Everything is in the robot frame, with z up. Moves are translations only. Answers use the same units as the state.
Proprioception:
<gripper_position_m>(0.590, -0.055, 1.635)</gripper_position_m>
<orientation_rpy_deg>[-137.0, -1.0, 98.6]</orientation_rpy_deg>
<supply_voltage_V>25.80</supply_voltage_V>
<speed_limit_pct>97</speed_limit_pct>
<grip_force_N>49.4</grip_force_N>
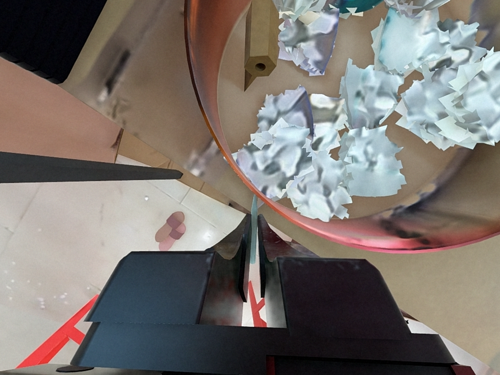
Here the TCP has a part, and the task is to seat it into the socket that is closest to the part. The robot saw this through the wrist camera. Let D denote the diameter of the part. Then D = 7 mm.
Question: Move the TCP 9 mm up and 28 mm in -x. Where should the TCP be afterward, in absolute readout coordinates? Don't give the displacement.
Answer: (0.562, -0.055, 1.644)
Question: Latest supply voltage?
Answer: 25.80 V
